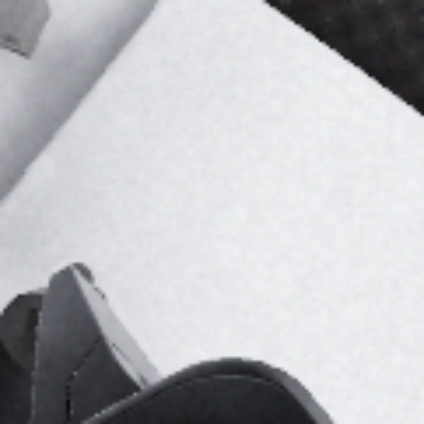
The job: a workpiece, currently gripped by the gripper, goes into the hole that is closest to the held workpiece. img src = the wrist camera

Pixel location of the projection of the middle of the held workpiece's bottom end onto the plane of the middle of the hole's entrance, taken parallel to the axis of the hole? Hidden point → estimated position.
(93, 304)
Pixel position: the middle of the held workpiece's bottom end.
(88, 305)
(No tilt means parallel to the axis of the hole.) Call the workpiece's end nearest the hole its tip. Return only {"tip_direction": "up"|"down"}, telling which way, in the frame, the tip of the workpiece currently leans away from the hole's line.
{"tip_direction": "up"}
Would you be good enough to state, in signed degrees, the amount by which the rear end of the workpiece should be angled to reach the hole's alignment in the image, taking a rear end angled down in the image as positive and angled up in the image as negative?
-8°
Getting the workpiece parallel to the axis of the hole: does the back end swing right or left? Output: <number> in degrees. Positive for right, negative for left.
+14
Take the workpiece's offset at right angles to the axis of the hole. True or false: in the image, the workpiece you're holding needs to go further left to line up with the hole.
True
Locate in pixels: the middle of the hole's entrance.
(71, 281)
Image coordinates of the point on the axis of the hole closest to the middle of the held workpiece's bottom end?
(65, 280)
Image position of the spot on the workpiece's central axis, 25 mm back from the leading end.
(41, 328)
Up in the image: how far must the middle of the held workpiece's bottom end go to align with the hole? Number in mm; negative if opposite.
+4.8
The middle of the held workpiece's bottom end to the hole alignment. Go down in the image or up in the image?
Up
